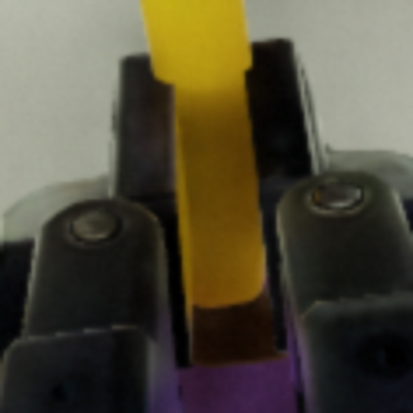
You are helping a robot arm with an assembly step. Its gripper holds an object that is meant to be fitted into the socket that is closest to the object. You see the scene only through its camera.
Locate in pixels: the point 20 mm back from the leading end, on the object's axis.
[210, 159]

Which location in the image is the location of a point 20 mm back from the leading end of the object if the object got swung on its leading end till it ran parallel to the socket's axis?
[210, 159]

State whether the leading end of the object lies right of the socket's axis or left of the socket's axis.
Left

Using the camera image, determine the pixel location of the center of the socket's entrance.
[239, 326]

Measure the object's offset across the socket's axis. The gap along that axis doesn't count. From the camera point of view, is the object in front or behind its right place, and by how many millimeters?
Behind, 4 mm

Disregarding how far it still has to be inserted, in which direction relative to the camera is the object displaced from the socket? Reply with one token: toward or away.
away

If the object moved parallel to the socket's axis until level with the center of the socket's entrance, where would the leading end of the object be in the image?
[224, 307]

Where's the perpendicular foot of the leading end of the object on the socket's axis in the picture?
[238, 308]

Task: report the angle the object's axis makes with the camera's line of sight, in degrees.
54

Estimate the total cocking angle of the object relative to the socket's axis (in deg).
0
